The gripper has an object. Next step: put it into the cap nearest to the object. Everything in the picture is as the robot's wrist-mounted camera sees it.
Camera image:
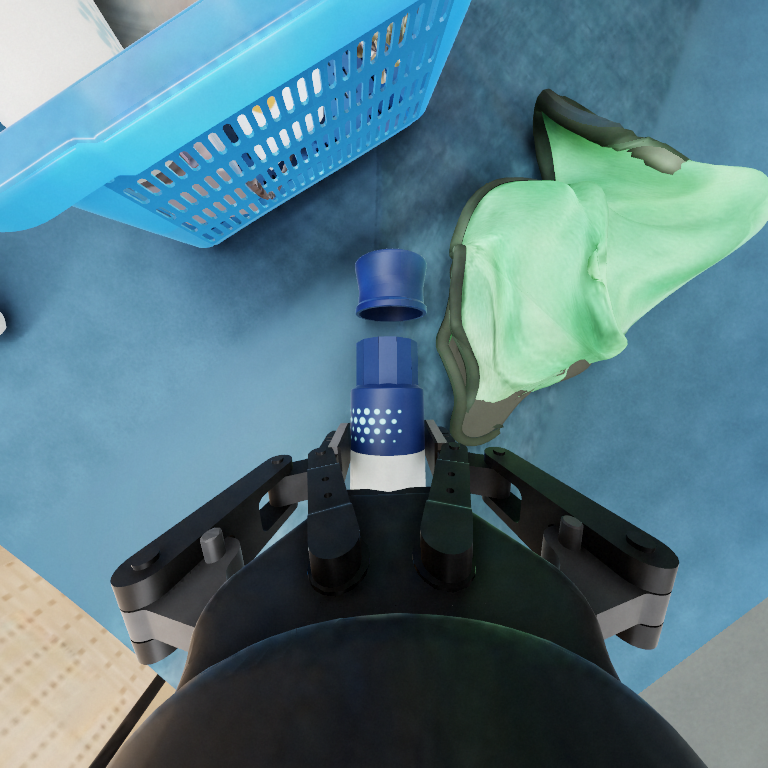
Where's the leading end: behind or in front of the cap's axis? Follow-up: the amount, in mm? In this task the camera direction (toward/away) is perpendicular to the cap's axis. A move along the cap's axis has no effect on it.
Can't tell exactly from this view: probably between 11 mm in front and 2 mm behind. I'd look again from closer, or from another side.
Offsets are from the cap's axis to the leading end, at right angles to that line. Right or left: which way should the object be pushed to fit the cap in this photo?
It should be pushed to the right.
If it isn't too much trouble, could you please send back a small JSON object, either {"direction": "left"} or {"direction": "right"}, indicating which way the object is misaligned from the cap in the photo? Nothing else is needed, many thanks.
{"direction": "left"}
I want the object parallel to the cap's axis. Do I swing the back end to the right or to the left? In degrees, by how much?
0°
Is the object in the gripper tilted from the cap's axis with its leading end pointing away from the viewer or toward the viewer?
Away
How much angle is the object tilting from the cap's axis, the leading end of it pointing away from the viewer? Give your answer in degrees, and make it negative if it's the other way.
+8
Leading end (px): (386, 344)
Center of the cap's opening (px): (390, 314)
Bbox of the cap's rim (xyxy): [359, 306, 423, 321]
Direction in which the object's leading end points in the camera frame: [-0.01, -1.00, 0.07]
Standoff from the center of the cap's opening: 20 mm
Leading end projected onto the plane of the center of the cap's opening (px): (386, 314)
